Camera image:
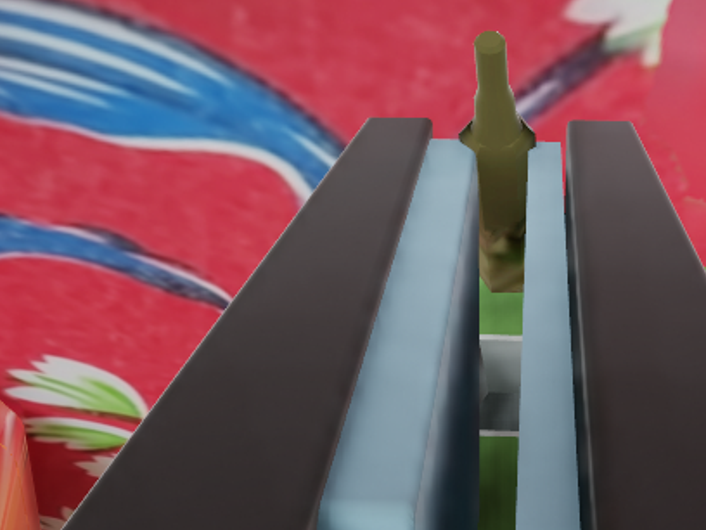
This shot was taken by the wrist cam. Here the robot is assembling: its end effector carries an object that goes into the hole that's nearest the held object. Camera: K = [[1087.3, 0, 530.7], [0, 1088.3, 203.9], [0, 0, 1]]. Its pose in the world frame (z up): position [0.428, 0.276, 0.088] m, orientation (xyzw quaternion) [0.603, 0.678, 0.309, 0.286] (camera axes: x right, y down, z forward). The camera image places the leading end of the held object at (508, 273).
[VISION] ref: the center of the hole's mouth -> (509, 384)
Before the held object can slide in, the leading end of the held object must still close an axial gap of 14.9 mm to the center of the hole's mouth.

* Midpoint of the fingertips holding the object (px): (498, 334)
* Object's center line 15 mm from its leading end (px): (498, 149)
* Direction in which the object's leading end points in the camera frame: [0.02, 0.57, 0.82]
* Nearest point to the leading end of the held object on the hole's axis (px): (501, 321)
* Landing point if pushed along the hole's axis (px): (515, 342)
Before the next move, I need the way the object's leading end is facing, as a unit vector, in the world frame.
[0.99, 0.13, -0.10]
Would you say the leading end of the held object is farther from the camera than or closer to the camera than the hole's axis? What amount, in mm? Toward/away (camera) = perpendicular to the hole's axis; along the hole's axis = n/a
3.7 mm farther
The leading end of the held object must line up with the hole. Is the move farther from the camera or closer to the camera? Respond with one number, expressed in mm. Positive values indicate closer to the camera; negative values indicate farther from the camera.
3.7
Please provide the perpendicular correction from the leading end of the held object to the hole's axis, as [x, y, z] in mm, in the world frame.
[0.9, -0.3, 3.6]
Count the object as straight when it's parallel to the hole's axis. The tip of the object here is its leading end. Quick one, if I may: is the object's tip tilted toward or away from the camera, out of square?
Toward
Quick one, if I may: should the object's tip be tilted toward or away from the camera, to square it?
Away
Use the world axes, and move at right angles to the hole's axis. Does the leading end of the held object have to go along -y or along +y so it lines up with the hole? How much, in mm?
0.3 mm -y
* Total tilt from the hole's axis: 8°
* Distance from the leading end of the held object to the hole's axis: 3.8 mm
